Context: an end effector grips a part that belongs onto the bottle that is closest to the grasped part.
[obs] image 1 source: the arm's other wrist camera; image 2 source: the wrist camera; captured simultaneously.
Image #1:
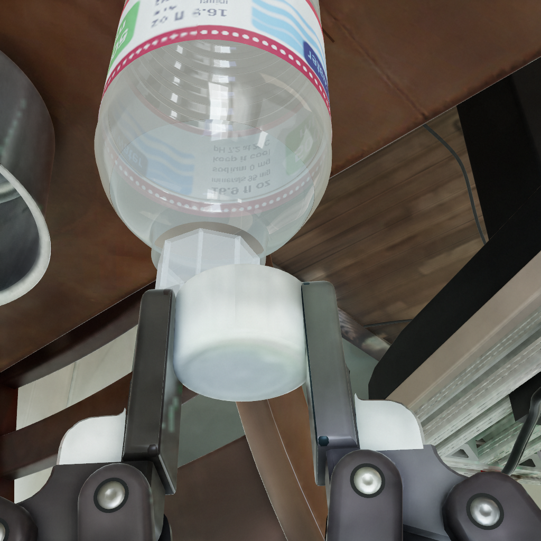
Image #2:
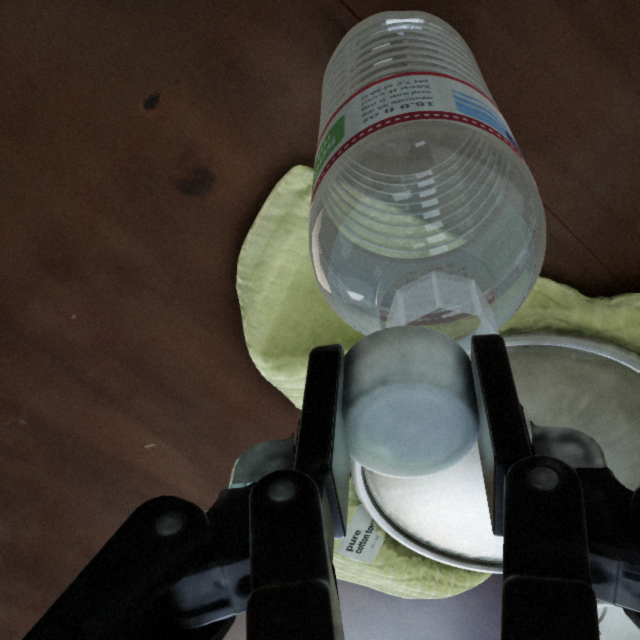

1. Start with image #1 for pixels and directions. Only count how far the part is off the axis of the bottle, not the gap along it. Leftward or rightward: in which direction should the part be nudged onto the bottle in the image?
Leftward
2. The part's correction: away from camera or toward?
Away from the camera.
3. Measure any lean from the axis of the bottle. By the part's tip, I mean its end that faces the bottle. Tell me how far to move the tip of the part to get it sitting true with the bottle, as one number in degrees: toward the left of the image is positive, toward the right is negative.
-1.5°
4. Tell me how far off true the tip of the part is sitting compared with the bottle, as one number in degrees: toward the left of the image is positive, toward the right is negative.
1.5°
